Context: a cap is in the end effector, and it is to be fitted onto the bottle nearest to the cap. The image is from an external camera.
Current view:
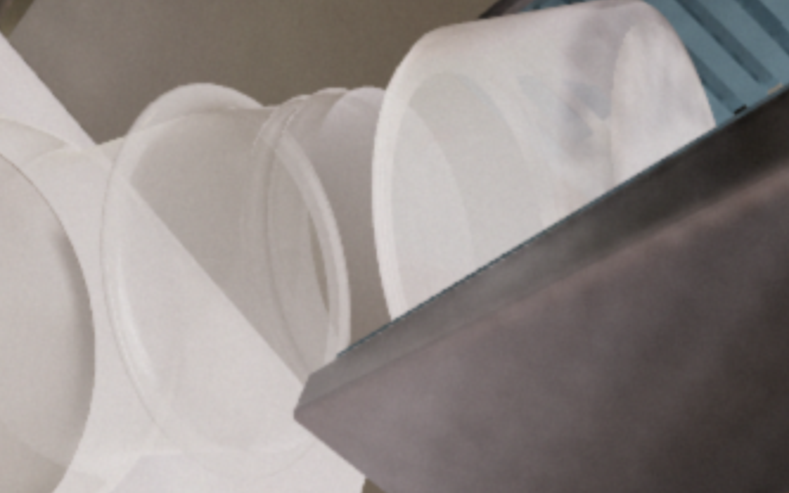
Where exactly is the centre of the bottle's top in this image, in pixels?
(374, 252)
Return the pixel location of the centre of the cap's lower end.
(478, 243)
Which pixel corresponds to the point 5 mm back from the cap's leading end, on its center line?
(526, 236)
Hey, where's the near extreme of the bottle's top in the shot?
(279, 269)
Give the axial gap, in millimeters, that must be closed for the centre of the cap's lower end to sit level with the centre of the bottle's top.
9.6 mm
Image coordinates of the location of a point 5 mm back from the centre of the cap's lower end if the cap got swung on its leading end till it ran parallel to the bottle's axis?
(525, 234)
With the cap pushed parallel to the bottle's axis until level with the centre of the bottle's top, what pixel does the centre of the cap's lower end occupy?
(393, 259)
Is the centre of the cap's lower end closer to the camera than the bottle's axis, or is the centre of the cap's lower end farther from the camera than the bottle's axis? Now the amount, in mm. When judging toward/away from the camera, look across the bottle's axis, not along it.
Farther, 3.6 mm
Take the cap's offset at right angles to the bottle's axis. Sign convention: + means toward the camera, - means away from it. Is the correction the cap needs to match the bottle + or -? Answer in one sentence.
The correction is +.
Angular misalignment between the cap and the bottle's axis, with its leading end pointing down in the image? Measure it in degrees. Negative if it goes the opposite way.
-1
